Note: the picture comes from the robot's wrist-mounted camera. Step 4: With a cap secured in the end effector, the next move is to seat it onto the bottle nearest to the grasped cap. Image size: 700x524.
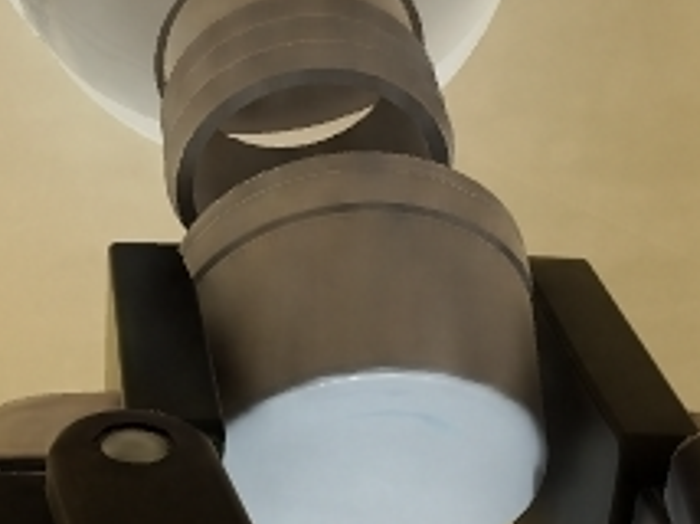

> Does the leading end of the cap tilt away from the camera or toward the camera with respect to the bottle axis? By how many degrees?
Toward, 7 degrees

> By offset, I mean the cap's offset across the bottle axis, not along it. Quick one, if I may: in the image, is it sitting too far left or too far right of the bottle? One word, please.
right

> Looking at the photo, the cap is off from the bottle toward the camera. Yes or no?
No
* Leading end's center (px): (345, 279)
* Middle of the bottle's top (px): (312, 184)
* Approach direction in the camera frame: [-0.02, -0.63, 0.78]
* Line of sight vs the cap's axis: 48 degrees
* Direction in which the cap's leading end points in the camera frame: [-0.01, -0.73, 0.68]
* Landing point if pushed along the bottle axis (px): (341, 255)
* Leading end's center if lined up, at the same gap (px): (317, 207)
